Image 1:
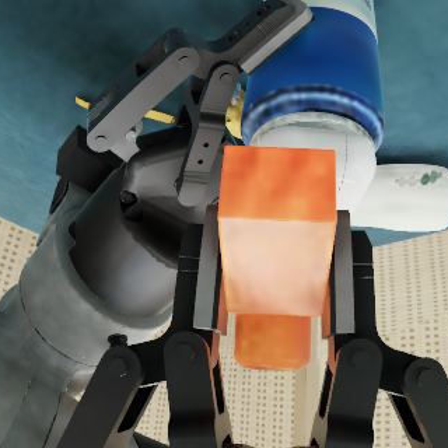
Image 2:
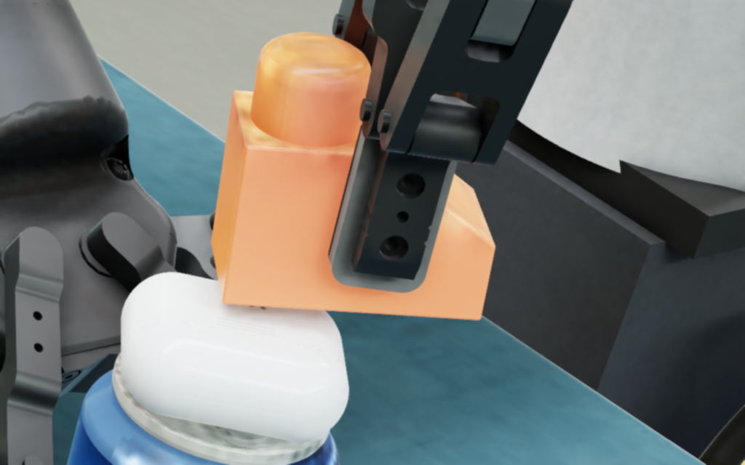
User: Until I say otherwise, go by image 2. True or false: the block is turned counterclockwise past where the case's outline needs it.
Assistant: True
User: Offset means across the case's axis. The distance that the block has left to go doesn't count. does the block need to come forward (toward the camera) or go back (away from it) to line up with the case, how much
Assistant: forward, 18.0 mm
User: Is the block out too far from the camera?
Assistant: Yes
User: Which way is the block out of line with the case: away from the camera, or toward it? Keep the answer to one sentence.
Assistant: It is out of line away from the camera.
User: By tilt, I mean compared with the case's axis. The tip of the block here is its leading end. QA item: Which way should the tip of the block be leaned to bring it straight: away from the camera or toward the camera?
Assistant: The tip should be leaned 2.7° toward the camera.
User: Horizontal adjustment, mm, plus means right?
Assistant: -19.6 mm
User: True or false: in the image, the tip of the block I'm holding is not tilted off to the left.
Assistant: True
